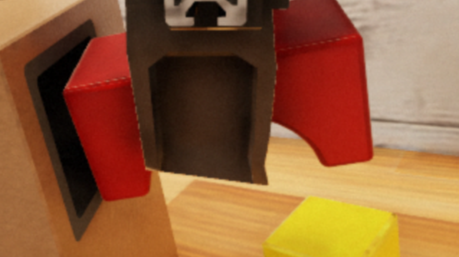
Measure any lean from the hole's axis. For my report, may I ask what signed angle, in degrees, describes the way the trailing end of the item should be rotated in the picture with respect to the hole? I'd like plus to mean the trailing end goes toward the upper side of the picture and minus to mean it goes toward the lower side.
-4°

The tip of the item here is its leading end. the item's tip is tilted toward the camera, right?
yes

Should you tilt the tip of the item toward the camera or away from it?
away
